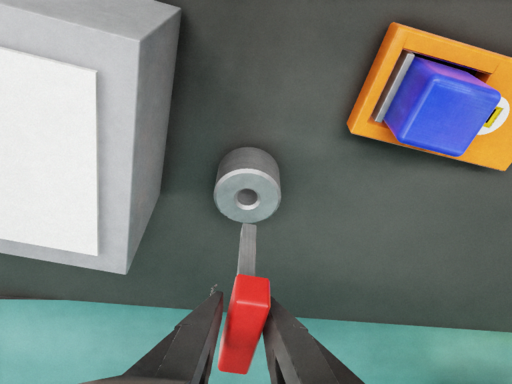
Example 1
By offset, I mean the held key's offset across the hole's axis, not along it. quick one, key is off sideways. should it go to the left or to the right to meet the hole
to the left
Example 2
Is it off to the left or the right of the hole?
right
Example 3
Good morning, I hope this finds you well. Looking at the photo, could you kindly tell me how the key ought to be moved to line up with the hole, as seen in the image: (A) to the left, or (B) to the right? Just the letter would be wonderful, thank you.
A
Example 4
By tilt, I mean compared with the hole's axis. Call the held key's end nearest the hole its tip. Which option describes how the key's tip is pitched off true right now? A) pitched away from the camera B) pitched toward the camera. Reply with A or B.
A
